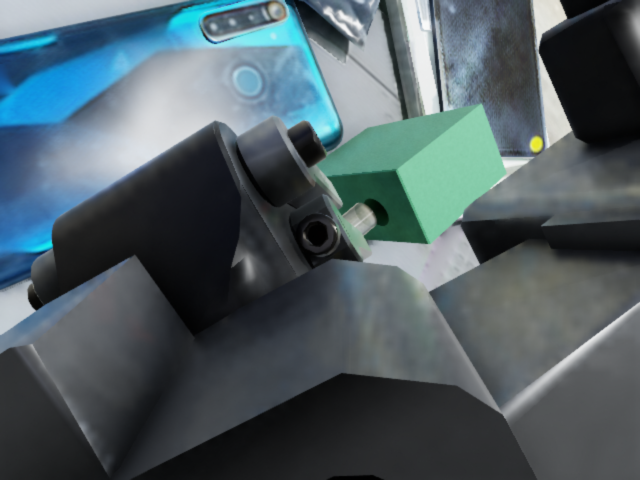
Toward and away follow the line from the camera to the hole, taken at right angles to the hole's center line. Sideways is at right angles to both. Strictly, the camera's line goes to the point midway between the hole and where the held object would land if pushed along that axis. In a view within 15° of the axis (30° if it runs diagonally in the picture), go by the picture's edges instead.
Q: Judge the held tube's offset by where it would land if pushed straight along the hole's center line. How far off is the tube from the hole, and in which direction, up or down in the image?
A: 1.7 mm up

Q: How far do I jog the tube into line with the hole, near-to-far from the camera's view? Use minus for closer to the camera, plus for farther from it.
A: -2.1 mm

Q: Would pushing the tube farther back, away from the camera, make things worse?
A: Yes
